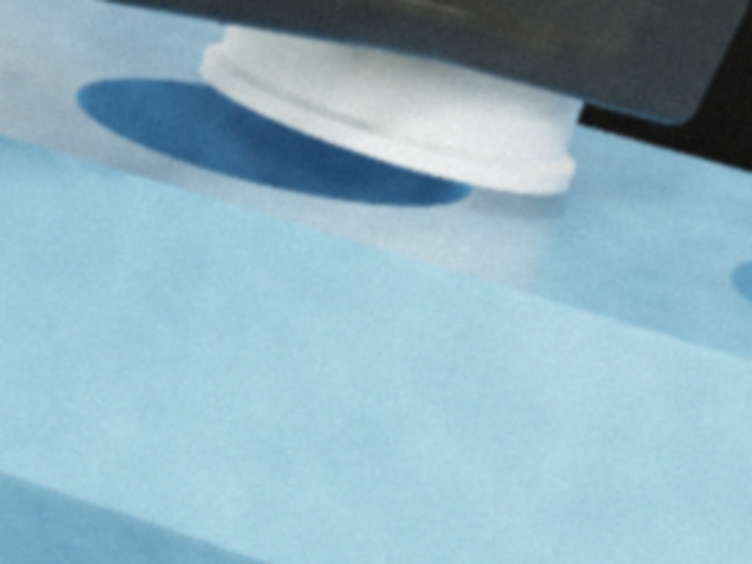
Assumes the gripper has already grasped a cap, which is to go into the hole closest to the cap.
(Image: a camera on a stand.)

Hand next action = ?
Swing the cap's rear end 4 deg left, pivoting on its leading end. Shift the cap 9 mm left and 1 mm farther from the camera. Then push it straight in.
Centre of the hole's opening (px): [273, 138]
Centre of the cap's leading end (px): [383, 124]
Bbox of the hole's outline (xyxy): [75, 78, 471, 206]
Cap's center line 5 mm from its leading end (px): [402, 67]
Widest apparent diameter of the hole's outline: 407 px
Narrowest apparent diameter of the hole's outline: 88 px
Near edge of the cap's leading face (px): [379, 159]
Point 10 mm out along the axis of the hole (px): [302, 23]
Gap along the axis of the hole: 4 mm
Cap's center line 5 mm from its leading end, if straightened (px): [398, 66]
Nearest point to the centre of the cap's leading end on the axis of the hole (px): [284, 97]
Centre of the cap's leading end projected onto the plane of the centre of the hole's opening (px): [372, 166]
